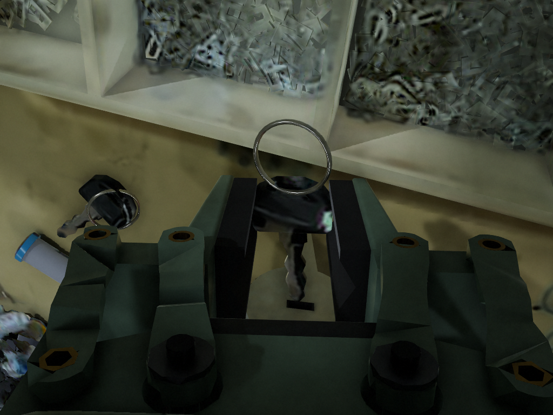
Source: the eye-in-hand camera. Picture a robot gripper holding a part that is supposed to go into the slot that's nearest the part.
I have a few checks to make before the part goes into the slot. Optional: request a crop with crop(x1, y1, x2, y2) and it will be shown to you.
crop(240, 240, 340, 340)
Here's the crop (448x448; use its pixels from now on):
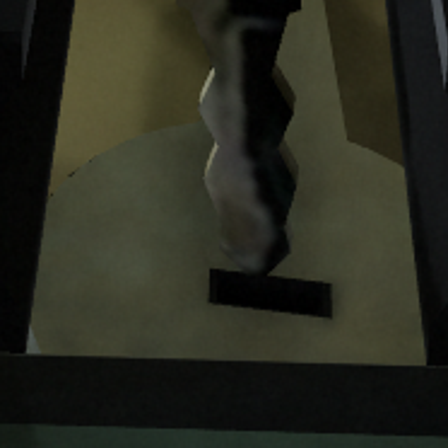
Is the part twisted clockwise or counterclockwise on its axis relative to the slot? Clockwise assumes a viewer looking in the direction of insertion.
Clockwise
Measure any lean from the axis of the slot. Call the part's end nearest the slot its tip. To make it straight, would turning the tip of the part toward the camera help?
Yes
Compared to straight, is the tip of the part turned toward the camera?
No
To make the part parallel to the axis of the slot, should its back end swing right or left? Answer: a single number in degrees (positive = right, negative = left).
10
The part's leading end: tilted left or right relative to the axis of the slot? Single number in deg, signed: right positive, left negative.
10
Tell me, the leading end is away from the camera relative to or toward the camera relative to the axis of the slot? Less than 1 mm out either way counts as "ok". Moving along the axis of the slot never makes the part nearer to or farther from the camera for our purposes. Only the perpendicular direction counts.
ok
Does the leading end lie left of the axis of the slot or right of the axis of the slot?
Left
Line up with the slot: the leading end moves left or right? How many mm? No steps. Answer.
Right, 1.5 mm
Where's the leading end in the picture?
(257, 266)
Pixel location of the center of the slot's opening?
(270, 293)
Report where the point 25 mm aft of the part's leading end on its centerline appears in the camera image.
(243, 46)
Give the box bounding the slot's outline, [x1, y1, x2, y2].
[216, 271, 323, 315]
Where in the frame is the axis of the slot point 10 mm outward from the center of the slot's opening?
(288, 209)
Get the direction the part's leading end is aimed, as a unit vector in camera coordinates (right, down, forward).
[0.07, 0.78, 0.62]
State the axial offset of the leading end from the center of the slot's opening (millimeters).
3.1 mm
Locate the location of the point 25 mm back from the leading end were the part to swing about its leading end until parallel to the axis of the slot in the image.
(304, 43)
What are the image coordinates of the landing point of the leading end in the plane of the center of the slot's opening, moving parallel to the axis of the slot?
(252, 292)
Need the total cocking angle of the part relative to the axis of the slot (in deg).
11 degrees
